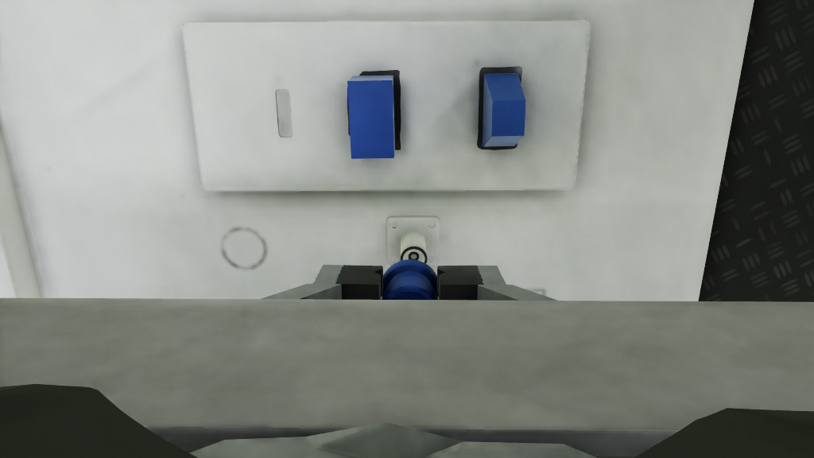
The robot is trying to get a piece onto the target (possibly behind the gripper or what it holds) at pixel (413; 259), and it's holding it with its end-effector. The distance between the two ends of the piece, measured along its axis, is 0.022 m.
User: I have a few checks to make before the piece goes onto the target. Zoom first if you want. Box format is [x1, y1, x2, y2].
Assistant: [300, 190, 480, 370]
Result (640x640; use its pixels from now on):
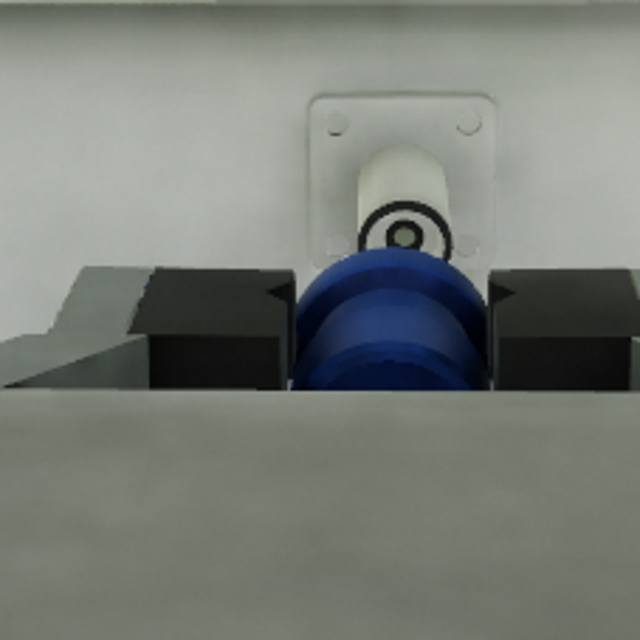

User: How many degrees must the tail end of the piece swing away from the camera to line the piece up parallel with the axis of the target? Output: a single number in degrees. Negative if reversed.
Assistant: 0

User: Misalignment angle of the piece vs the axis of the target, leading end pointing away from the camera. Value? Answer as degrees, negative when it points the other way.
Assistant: 0

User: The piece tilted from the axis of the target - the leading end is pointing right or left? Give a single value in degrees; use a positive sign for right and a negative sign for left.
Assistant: +1

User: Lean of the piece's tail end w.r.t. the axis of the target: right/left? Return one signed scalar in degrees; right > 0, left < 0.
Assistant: -1

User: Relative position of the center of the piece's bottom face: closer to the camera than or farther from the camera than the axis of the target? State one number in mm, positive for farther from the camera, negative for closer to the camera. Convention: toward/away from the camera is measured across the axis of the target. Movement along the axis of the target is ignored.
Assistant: -6.6

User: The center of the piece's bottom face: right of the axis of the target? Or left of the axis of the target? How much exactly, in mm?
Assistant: left, 1.3 mm

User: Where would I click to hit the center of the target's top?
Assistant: (405,247)

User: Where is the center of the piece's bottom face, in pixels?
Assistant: (391,339)

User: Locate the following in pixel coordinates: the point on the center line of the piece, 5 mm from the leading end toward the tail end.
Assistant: (391,370)

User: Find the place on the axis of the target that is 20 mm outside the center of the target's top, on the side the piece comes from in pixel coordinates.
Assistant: (409,346)

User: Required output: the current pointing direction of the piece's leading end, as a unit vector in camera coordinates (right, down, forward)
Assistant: [0.01, -0.33, 0.94]

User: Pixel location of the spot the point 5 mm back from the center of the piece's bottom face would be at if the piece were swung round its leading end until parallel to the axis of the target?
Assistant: (392,370)

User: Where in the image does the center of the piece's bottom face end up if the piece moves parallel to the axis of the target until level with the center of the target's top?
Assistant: (387,177)

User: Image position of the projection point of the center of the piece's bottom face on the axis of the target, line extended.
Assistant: (412,421)

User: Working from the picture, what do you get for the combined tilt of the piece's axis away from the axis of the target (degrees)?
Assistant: 1°
